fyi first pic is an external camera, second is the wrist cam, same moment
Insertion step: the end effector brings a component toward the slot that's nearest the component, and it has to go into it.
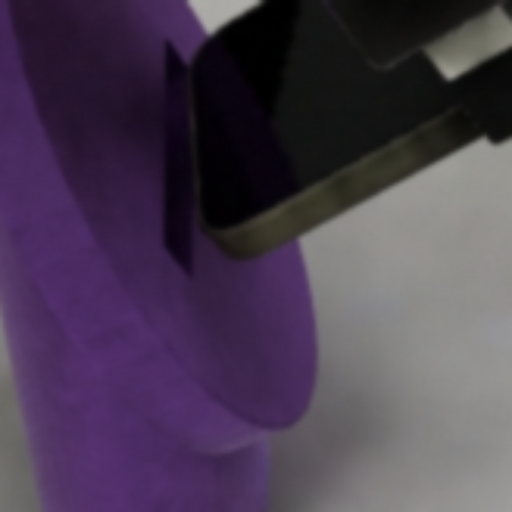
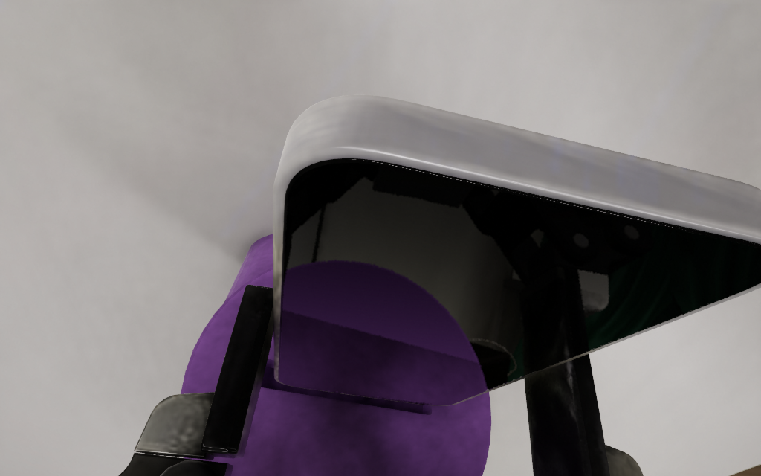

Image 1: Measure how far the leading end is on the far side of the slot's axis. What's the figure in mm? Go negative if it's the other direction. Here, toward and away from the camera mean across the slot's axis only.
-4.2
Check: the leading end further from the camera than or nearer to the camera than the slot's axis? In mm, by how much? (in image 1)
nearer, 4.2 mm
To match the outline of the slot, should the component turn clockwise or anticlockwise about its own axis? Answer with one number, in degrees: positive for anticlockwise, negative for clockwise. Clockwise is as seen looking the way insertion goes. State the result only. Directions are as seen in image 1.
-1
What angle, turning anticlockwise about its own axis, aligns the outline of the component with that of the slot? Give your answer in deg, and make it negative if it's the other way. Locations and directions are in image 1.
-1
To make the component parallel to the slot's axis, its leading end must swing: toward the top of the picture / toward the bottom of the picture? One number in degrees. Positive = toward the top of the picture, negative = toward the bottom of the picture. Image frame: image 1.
4
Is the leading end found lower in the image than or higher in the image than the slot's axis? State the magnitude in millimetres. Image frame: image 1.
lower, 3.2 mm
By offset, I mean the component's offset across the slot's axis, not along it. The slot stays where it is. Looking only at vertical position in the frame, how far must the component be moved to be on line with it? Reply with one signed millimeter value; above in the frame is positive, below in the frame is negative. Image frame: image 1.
+3.2 mm
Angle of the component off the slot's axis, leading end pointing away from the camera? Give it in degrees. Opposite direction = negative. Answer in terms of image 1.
1
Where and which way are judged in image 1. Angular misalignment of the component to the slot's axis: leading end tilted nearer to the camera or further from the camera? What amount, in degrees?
further, 1°
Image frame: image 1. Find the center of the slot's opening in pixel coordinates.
(178, 152)
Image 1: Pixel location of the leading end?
(201, 158)
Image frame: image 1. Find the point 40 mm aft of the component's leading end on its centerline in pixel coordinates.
(356, 69)
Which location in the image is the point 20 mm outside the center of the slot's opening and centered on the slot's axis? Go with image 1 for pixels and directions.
(256, 115)
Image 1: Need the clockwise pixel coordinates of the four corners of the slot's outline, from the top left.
(165, 36), (191, 71), (192, 282), (163, 246)
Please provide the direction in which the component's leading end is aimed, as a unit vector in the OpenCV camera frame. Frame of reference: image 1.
[-0.83, 0.42, 0.36]
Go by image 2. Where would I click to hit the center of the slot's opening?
(349, 387)
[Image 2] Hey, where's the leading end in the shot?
(364, 385)
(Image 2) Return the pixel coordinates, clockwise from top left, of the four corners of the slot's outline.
(263, 358), (432, 388), (431, 415), (256, 386)
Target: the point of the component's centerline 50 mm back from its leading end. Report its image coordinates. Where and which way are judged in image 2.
(392, 357)
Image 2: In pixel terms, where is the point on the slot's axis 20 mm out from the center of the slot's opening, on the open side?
(359, 375)
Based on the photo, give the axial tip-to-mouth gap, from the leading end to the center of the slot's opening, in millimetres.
5.6 mm
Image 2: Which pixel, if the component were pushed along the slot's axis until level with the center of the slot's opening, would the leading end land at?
(361, 388)
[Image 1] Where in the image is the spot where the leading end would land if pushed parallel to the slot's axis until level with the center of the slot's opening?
(179, 168)
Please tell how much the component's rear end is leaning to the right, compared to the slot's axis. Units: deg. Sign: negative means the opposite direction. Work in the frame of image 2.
-2
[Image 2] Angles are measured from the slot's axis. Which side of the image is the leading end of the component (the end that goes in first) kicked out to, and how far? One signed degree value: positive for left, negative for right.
-2°
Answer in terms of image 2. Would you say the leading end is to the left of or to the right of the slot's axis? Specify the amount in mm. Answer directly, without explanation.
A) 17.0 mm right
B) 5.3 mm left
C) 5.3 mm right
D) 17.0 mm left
C
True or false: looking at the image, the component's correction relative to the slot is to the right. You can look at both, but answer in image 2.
False
